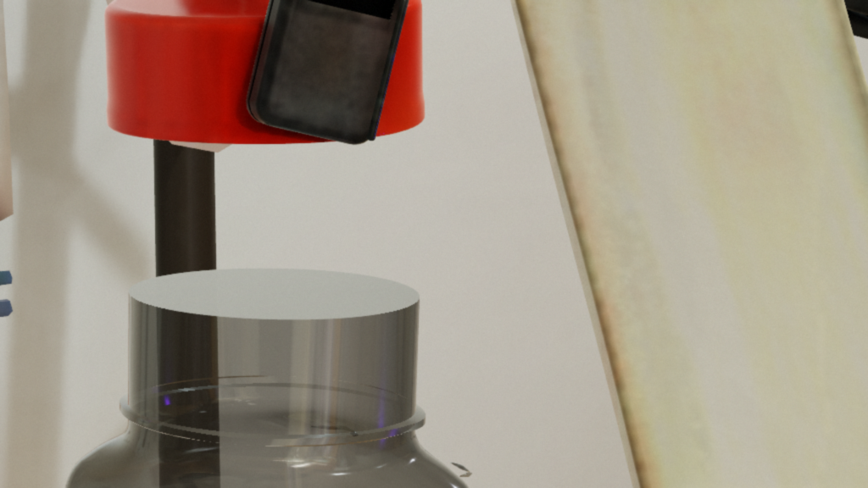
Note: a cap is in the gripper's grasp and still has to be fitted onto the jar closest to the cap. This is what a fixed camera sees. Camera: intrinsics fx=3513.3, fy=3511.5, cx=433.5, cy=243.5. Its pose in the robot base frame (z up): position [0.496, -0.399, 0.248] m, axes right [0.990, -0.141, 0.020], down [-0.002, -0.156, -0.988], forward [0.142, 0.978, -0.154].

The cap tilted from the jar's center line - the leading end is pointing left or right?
Right
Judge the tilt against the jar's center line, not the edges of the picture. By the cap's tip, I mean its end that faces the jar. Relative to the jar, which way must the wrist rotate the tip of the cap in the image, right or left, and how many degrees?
Left, 3 degrees
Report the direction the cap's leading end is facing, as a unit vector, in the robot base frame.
[0.06, 0.03, -1.00]
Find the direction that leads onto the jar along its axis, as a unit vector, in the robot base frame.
[0.00, 0.00, -1.00]
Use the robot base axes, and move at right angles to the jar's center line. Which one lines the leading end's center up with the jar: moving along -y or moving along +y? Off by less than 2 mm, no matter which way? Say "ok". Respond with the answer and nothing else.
-y
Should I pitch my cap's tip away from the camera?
No.
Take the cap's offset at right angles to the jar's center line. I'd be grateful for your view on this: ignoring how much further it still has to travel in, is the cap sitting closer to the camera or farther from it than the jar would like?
farther
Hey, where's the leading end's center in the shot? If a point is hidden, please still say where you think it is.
[267, 123]
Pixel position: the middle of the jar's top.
[274, 291]
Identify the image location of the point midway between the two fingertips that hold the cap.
[249, 128]
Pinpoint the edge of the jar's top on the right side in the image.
[421, 293]
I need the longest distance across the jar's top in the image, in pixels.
292
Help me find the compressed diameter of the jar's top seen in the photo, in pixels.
49
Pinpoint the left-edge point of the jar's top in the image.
[127, 290]
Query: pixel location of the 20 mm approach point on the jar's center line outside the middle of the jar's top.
[275, 177]
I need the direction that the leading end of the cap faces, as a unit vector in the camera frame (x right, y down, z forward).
[0.03, 0.98, 0.19]
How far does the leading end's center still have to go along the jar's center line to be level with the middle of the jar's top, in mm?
27.8 mm
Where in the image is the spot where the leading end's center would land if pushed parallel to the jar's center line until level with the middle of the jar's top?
[265, 279]
